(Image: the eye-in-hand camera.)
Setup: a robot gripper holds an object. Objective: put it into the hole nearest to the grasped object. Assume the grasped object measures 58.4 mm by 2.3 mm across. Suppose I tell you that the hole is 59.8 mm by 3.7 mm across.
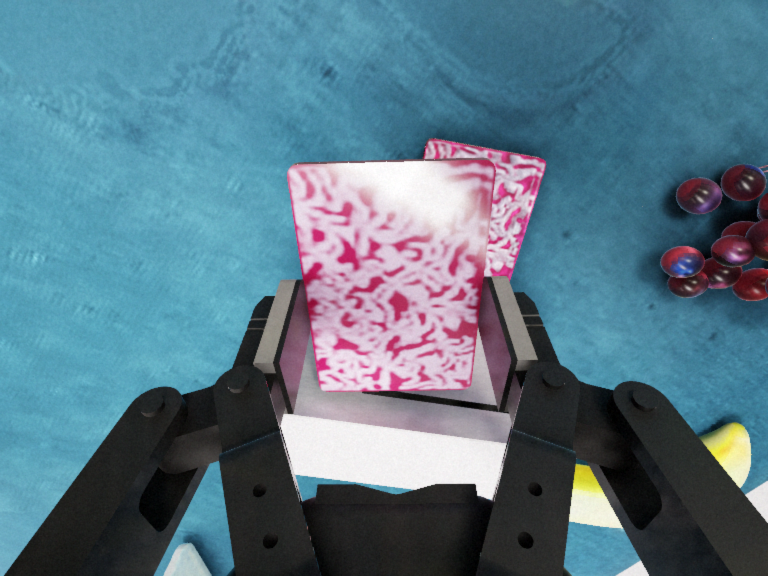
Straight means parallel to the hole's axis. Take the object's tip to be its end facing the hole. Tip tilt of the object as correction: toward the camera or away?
As correction, the tip should be tilted 11° toward the camera.
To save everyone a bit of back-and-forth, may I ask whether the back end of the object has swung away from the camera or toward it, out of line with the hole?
Toward
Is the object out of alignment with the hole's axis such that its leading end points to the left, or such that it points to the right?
right
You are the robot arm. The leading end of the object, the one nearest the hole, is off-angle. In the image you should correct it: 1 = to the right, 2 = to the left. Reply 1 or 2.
2
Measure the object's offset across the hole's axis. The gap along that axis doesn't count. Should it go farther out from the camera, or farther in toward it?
Farther out from the camera, 12.5 mm.
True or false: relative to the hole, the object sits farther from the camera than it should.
False
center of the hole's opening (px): [445, 401]
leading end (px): [395, 388]
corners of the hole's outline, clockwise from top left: [375, 388], [513, 408], [516, 414], [375, 394]
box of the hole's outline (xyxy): [375, 388, 516, 414]
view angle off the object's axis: 44 degrees
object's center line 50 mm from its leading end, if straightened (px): [420, 271]
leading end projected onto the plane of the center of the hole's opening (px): [391, 405]
